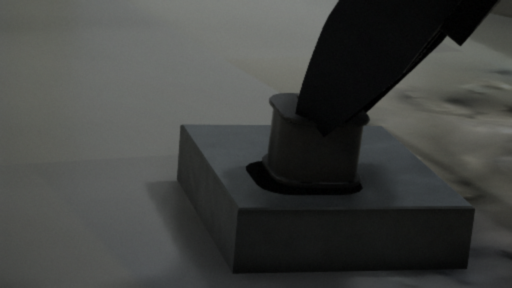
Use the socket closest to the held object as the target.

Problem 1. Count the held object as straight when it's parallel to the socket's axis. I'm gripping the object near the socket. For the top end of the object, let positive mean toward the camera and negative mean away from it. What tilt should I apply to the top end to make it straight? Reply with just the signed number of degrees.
-2
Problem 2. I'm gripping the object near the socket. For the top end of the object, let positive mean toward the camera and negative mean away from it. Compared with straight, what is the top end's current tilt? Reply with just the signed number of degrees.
2
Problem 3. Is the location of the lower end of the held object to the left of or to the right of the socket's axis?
Right
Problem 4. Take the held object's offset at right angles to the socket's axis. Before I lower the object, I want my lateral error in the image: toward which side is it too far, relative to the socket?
The right.
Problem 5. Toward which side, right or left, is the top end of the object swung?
right
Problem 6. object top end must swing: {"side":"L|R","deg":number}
{"side":"L","deg":2}
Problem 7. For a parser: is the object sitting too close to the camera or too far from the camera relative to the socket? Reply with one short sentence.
It is too far from the camera.
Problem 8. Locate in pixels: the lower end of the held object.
[310, 171]
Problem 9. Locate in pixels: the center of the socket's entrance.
[303, 177]
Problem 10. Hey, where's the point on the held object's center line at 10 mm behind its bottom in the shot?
[314, 139]
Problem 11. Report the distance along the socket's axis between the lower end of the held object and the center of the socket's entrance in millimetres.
1 mm
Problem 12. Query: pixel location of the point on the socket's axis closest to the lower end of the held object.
[303, 173]
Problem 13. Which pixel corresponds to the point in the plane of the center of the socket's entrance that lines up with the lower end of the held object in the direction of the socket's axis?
[310, 175]
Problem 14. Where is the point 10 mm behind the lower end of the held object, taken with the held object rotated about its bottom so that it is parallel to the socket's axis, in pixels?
[313, 139]
